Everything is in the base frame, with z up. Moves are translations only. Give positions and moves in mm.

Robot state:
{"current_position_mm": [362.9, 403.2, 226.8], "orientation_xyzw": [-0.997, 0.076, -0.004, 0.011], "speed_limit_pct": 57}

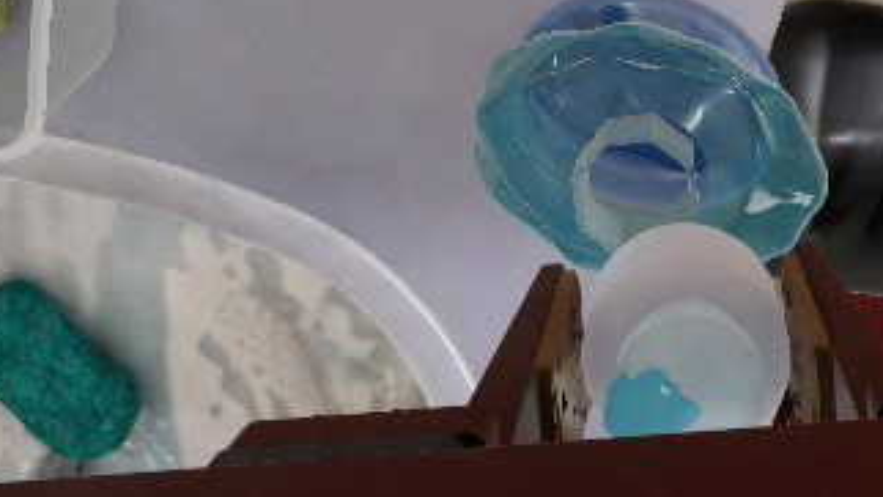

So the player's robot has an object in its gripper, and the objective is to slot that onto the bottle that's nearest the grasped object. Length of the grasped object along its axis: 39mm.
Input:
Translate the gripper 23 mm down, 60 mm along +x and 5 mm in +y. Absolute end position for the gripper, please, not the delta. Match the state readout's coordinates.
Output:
[422.9, 408.2, 203.8]
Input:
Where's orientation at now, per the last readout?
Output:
[-0.997, 0.076, -0.004, 0.011]
